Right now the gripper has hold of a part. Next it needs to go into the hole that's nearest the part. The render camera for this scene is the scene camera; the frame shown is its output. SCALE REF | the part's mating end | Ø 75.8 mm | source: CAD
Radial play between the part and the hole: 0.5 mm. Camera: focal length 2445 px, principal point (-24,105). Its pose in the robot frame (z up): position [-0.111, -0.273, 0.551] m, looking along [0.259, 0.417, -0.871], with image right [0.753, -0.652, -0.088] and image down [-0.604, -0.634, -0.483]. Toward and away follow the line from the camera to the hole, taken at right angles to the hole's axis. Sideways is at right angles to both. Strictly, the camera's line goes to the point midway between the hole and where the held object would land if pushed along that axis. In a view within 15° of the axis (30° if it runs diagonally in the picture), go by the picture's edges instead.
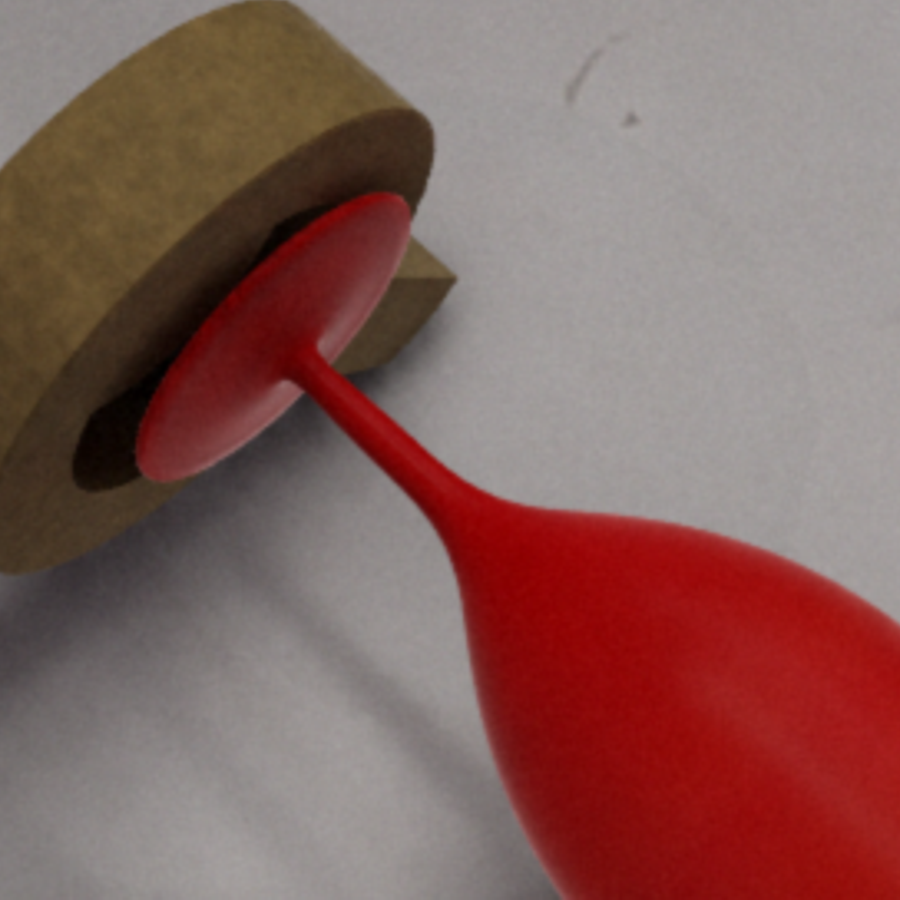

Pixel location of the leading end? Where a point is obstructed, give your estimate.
(271,335)
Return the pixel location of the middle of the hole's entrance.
(216,350)
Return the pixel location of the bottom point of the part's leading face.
(141,471)
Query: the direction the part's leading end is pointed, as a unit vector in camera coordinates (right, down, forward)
[-0.65, -0.62, 0.44]
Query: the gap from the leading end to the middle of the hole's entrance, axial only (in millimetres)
3.5
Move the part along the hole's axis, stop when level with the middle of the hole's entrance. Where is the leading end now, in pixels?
(259,323)
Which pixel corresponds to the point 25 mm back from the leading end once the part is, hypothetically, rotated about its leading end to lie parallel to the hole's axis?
(360,420)
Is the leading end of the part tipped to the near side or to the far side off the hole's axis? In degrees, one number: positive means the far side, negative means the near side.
1
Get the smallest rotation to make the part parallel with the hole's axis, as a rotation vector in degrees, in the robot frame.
[1, 0, 0]
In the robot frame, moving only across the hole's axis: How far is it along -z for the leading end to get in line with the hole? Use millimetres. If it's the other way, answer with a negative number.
-5.1
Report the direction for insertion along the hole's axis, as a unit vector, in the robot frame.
[0.00, 1.00, 0.00]
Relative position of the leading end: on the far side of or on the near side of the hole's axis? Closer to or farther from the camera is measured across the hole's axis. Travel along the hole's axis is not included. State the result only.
Far side
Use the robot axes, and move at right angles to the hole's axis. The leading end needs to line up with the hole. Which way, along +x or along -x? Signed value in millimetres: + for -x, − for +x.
11.8
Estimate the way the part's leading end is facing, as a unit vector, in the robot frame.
[0.00, 1.00, -0.02]
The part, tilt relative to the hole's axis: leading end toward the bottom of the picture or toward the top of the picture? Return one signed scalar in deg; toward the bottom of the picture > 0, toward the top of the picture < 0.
1
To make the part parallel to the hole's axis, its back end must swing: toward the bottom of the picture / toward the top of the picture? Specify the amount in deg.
1° down
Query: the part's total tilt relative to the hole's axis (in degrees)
1
